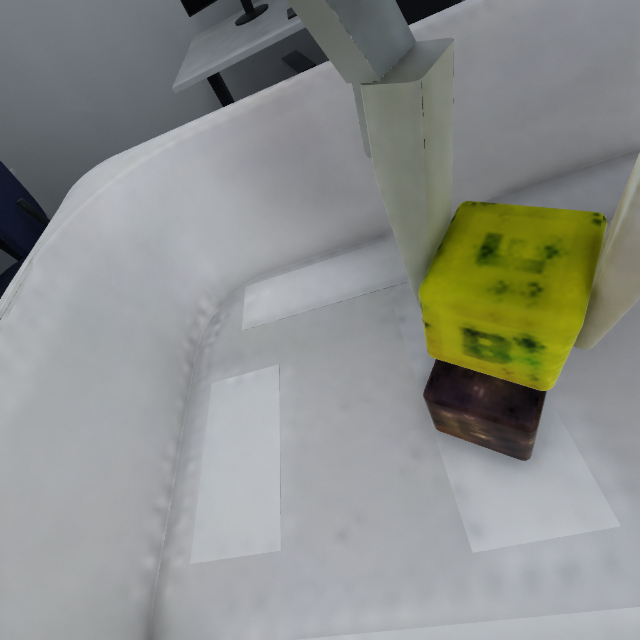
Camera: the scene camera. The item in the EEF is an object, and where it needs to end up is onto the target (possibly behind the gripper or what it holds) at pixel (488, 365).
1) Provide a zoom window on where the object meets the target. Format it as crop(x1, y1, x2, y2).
crop(310, 180, 640, 510)
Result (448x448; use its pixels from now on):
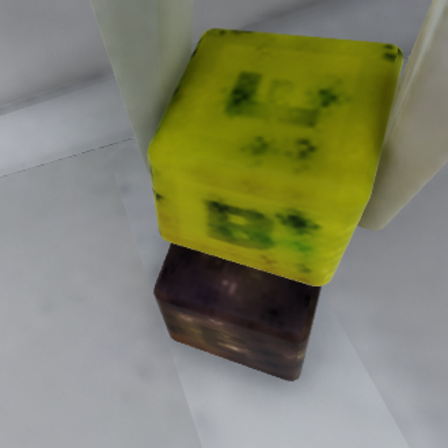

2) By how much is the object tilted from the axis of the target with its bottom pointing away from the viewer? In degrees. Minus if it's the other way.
0

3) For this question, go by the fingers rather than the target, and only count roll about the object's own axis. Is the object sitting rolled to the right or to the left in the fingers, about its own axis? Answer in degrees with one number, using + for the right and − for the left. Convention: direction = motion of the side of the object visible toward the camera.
+1

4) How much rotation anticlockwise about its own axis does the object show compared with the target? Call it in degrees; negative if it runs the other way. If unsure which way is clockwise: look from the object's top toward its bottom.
-1

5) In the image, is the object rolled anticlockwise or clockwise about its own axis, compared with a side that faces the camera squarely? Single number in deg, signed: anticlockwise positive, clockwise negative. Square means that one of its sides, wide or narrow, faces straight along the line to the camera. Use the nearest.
-8

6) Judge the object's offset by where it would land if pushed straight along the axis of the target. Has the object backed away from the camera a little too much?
Yes

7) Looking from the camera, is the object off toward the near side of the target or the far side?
Far side
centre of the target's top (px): (242, 251)
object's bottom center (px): (257, 201)
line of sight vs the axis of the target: 28 deg
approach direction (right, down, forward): [0.36, 0.56, 0.75]
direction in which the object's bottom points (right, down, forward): [0.30, 0.55, 0.78]
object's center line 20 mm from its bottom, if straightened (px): (257, 150)
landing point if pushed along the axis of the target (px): (257, 228)
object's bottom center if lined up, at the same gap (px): (240, 226)
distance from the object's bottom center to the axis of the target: 7.9 mm
